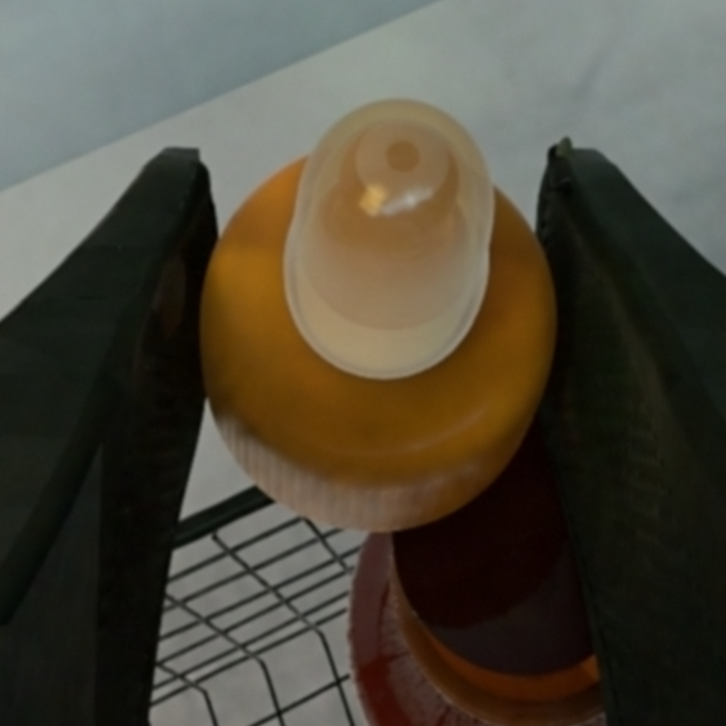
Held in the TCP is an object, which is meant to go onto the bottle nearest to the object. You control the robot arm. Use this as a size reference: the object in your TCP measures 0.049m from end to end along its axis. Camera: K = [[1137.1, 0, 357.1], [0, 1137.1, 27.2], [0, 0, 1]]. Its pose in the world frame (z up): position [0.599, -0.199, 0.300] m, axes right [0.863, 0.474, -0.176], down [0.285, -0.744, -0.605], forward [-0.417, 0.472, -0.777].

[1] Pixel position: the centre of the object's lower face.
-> x=371, y=352

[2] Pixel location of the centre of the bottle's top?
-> x=516, y=532

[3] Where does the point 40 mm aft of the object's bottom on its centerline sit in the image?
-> x=388, y=186

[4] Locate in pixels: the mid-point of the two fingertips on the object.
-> x=372, y=221

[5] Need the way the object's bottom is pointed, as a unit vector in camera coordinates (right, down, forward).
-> [-0.02, 0.52, 0.85]

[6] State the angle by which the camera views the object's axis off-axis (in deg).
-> 16°

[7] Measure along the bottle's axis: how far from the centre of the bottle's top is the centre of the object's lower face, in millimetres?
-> Unclear from nearly end-on: probably 8 to 21 mm. A look from the side would help.

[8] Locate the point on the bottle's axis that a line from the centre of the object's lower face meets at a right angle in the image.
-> x=507, y=496

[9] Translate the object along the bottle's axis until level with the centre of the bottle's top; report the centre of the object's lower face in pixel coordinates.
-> x=390, y=396

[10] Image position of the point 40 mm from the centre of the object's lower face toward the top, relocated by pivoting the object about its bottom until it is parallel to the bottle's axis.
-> x=277, y=134

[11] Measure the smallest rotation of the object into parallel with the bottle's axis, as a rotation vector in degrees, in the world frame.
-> [0, -13, 0]

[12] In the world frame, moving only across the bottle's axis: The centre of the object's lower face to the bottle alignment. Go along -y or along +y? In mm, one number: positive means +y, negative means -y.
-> -7

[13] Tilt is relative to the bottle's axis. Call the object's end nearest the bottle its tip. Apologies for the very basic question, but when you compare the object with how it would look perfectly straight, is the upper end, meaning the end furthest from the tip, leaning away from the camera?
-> No

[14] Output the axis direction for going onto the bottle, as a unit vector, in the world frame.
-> [0.00, 0.00, -1.00]

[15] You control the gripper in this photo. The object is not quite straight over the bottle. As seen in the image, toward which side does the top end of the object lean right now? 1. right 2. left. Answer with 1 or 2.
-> 1

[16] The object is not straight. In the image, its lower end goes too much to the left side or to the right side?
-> left

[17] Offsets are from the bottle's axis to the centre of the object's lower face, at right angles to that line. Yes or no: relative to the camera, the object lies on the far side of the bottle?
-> Yes

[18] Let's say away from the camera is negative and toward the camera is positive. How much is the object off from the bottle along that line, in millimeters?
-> -17 mm
